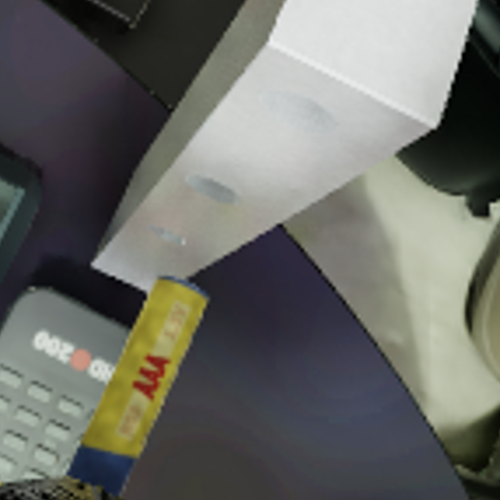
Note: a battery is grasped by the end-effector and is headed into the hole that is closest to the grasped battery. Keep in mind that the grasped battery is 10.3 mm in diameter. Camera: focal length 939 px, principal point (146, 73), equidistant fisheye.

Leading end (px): (183, 285)
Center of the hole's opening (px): (213, 190)
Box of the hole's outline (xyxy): [185, 175, 241, 204]
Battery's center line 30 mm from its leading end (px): (116, 434)
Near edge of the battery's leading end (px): (186, 279)
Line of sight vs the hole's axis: 74 deg
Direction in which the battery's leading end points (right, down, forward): [0.41, -0.83, 0.39]
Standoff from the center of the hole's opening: 19.1 mm
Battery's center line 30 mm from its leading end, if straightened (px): (116, 434)
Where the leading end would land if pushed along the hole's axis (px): (224, 194)

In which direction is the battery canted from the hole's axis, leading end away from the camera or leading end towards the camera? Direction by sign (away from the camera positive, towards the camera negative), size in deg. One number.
2

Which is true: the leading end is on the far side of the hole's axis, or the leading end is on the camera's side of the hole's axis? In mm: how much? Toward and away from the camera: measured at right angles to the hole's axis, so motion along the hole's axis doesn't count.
Can't tell exactly from this view: probably between 3.0 mm to the camera's side and 7.0 mm to the far side. A closer look or another angle would help.

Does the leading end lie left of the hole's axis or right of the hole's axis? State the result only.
Right

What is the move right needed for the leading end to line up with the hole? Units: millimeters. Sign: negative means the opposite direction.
-2.1
